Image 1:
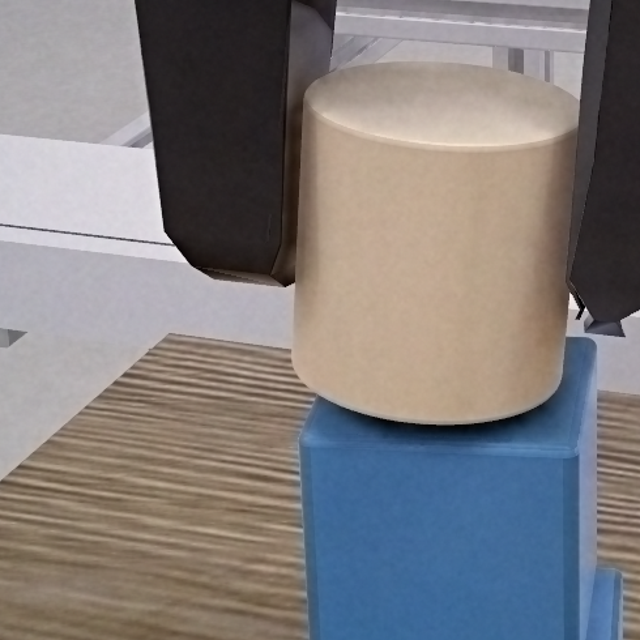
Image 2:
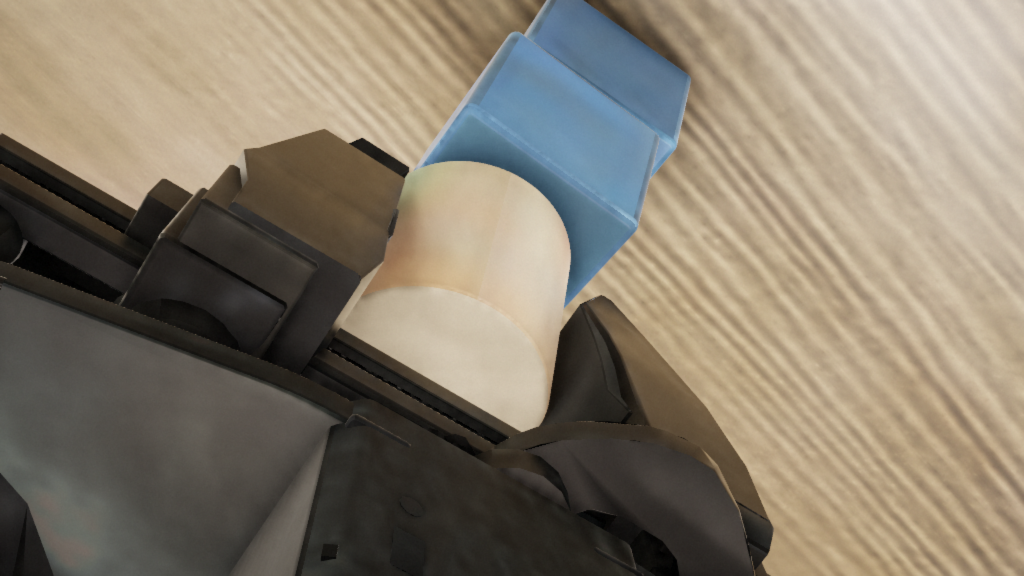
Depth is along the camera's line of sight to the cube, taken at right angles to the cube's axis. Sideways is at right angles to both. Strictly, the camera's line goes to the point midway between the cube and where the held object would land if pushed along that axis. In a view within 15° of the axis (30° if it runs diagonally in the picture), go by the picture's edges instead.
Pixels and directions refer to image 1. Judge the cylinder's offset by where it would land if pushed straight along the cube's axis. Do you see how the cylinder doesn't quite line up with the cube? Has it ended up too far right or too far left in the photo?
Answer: It's ended up too far left.

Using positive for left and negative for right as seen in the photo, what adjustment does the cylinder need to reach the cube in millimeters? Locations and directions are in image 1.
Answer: -2.8 mm

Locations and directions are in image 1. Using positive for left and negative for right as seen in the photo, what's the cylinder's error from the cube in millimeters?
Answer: +2.8 mm

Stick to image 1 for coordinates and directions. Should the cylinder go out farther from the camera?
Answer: Yes

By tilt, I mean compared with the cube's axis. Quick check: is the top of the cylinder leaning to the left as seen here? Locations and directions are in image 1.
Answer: No.

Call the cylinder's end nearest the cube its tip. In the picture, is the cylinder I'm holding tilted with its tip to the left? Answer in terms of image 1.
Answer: Yes

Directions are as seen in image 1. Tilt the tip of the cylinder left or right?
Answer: Right
